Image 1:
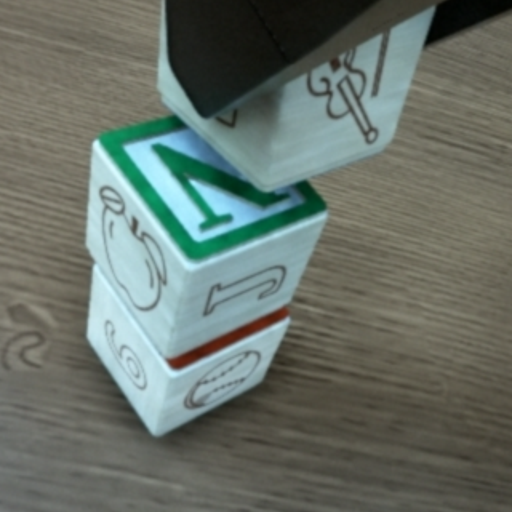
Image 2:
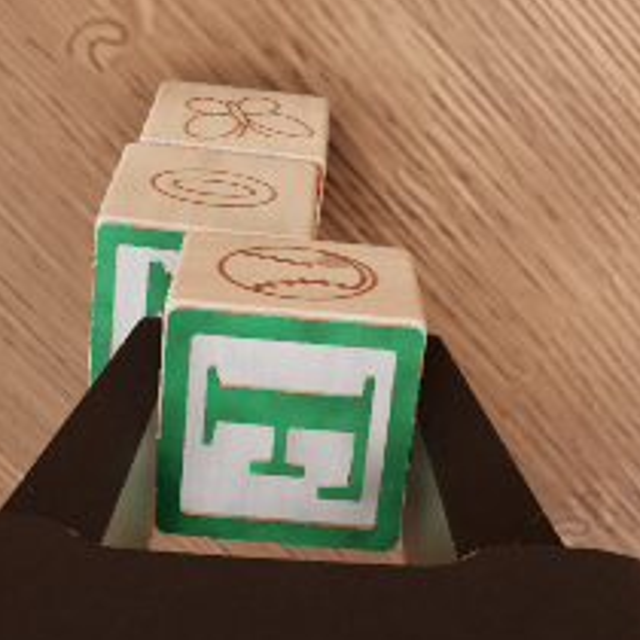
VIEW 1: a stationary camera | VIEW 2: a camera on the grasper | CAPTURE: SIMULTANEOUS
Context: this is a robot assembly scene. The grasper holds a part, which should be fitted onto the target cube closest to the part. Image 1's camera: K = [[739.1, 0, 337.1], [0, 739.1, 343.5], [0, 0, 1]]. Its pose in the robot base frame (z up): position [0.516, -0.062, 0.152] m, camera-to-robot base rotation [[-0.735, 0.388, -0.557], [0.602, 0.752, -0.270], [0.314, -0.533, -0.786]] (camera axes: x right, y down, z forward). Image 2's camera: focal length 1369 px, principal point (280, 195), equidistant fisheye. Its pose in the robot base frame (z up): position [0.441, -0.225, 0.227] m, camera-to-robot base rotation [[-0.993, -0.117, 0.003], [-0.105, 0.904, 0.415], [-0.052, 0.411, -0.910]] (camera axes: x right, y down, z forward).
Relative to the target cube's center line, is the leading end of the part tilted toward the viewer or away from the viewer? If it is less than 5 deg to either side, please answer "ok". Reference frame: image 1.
Toward
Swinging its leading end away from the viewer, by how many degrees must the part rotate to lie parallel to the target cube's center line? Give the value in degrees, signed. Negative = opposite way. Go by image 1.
+7
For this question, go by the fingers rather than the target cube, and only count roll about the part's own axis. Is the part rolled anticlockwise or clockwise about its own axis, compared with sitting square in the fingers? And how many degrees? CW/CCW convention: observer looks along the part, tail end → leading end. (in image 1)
1 deg clockwise
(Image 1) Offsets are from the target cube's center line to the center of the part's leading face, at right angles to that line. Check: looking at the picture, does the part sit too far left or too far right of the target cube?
Too far right
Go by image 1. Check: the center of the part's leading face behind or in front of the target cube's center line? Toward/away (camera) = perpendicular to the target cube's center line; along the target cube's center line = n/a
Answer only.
Behind
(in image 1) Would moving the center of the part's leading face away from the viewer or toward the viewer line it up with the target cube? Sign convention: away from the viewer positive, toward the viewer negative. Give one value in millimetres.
-11.2
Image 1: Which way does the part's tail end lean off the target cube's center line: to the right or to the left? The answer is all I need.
Left
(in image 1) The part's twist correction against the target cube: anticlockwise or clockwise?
The twist correction is clockwise.
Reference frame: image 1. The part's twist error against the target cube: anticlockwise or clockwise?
The twist error is anticlockwise.
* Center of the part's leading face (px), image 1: (275, 124)
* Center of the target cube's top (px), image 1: (216, 172)
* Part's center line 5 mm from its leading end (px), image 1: (280, 99)
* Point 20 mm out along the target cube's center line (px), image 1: (241, 75)
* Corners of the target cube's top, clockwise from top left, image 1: (93, 134), (237, 98), (331, 208), (191, 262)
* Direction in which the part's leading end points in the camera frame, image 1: [-0.23, 0.65, 0.73]
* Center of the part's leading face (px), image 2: (289, 340)
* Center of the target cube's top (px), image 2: (194, 328)
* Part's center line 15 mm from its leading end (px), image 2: (287, 384)
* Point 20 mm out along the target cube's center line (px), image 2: (177, 407)
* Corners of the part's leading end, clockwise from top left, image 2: (188, 227), (409, 247), (384, 445), (175, 428)
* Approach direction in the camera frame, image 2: [0.05, -0.41, 0.91]
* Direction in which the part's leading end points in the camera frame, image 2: [0.02, -0.27, 0.96]
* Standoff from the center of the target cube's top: 4.5 mm
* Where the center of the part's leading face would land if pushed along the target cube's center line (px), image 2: (290, 323)
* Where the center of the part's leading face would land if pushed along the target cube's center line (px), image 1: (269, 143)
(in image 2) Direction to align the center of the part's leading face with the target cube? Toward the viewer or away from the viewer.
Away
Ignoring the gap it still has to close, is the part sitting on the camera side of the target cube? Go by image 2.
Yes
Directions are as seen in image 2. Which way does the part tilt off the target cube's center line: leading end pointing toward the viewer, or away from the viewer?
Away
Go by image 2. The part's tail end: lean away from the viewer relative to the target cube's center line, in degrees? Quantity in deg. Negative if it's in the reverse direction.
-9
